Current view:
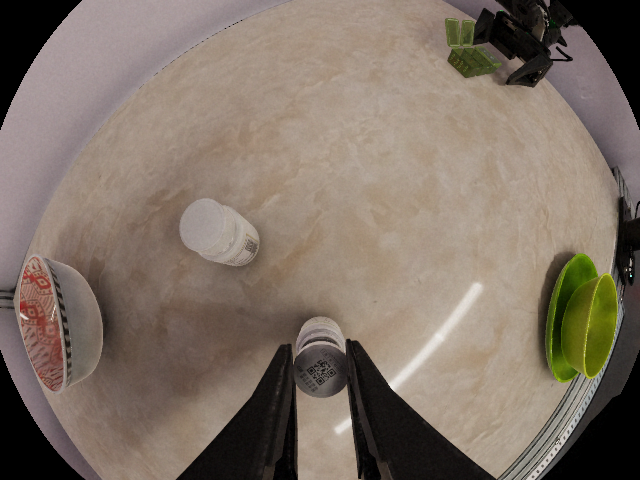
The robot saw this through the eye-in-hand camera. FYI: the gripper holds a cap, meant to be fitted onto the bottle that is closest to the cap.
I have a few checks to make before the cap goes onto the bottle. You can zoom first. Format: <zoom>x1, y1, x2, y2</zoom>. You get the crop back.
<zoom>280, 300, 380, 400</zoom>
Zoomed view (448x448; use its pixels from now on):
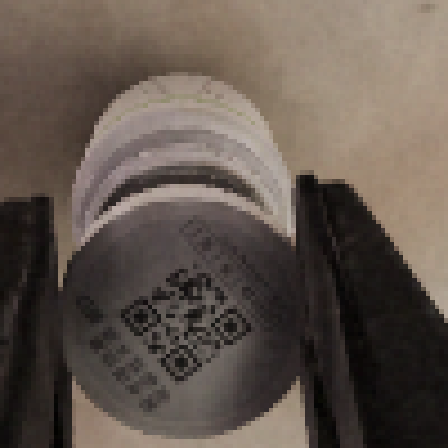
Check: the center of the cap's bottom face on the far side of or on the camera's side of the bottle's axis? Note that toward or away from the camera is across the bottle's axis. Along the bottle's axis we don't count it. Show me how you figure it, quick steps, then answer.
Leading end at (185, 301), bottle at (184, 254)
Gap along the axis ≈ 7.5 mm
Pushed straight on, it lands at (185, 278)
Its miss has a component of 24.5 px away from the camera
Scale that way ≈ 8.02 px/mm
Offset = 24.5 / 8.02 = 3.1 mm
Final answer: Far side
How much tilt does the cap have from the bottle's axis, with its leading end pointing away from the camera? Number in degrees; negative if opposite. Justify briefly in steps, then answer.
If it were straight, the cap would be seen about 21° from end-on
It's seen about 10° from end-on
Its rear end leans 21 - 10 = 11° towards the camera, so its leading end points away from the camera
Final answer: +11
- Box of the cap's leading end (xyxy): [63, 184, 307, 413]
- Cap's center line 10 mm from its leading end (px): (186, 319)
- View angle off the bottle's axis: 18 degrees
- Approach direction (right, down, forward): [0.00, 0.18, 0.98]
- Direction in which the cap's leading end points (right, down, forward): [0.00, 0.36, 0.93]
